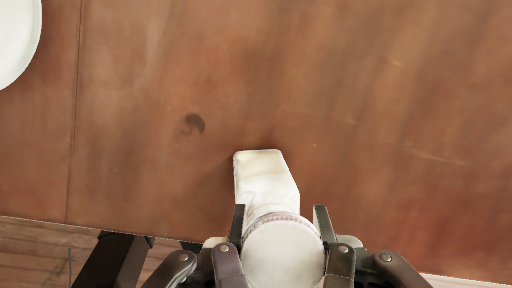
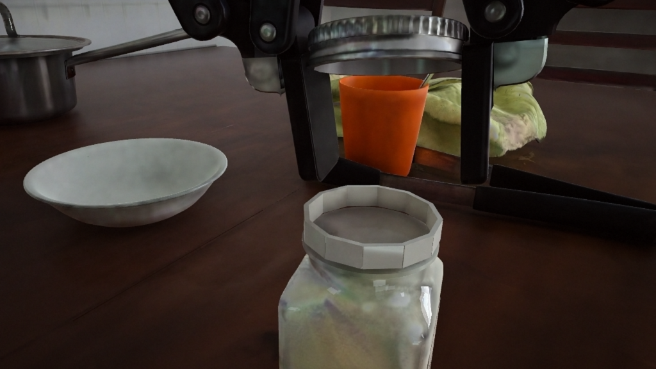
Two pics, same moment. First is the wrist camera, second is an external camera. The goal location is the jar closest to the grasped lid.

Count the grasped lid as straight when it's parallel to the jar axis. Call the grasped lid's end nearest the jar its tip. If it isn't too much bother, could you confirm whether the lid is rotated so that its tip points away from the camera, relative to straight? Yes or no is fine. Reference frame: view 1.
Yes
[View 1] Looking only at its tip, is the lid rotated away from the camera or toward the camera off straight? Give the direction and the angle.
Away from the camera, 14.7°
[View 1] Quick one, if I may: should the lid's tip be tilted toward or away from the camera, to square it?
Toward
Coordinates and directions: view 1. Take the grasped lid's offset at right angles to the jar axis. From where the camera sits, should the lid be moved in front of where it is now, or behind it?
behind
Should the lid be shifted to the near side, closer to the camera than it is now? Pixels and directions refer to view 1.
No
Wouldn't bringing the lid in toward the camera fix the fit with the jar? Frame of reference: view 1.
No
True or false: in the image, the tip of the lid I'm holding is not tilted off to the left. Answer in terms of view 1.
True
